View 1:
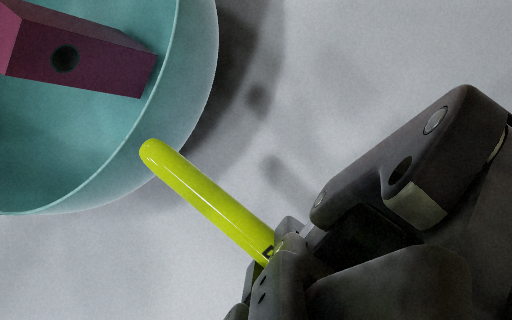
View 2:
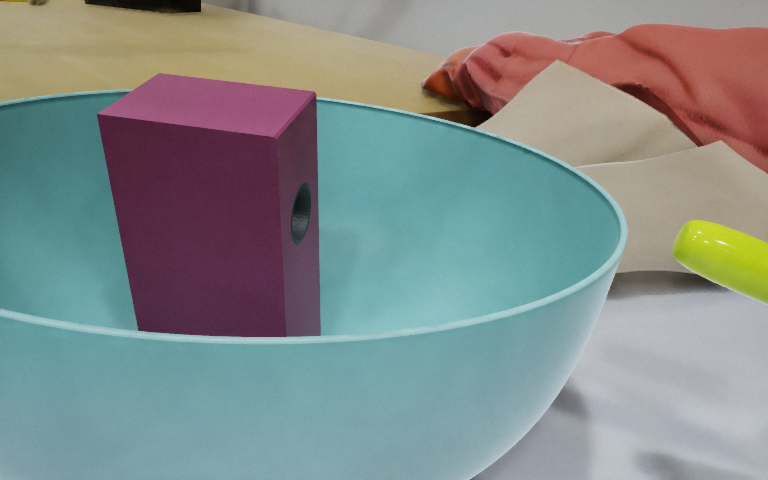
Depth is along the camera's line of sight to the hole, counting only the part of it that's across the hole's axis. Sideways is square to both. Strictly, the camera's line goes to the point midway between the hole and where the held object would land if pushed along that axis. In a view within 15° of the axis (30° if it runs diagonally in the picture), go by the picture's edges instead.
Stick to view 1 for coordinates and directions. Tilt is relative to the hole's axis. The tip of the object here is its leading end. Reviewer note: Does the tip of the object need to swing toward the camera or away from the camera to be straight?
The tip needs to swing 15° away from the camera.
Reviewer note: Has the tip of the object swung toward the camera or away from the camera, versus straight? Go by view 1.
The tip has swung 15° toward the camera.
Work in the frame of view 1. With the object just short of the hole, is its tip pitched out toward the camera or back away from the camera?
Out toward the camera
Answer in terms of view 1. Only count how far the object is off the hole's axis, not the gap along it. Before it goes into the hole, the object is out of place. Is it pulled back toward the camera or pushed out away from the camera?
Pulled back
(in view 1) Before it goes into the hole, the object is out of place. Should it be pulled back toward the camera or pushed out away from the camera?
Pushed out
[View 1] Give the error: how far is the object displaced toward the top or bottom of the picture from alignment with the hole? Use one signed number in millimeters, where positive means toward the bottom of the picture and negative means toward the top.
+6.2 mm
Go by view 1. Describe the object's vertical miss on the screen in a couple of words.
Too far down
